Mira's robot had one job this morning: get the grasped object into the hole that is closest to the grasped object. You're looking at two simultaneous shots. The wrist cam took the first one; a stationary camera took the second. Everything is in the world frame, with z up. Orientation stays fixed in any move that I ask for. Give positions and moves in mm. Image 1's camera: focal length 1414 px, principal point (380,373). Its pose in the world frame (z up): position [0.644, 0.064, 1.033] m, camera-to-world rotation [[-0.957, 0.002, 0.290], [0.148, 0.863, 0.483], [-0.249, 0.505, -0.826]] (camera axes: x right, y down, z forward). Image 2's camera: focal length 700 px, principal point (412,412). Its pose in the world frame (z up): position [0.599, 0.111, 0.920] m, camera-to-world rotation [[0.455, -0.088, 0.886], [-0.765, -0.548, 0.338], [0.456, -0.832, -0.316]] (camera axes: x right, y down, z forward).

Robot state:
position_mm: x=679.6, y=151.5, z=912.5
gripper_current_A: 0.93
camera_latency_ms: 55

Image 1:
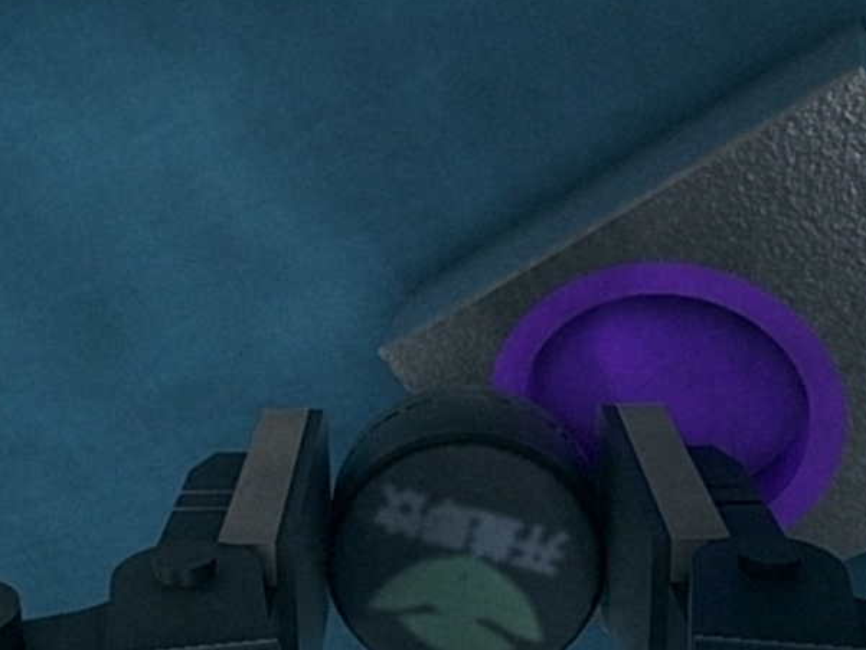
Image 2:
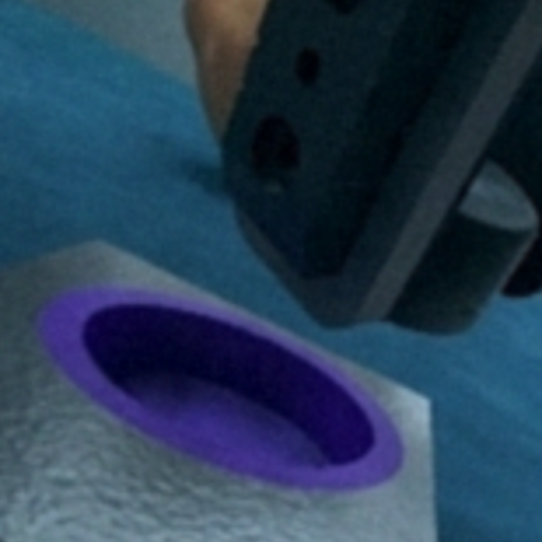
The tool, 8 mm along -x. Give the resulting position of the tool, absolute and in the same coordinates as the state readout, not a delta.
x=671.6, y=151.5, z=912.5

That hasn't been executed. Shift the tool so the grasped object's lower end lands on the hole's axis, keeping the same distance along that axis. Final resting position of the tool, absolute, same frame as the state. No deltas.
x=658.8, y=149.8, z=912.5
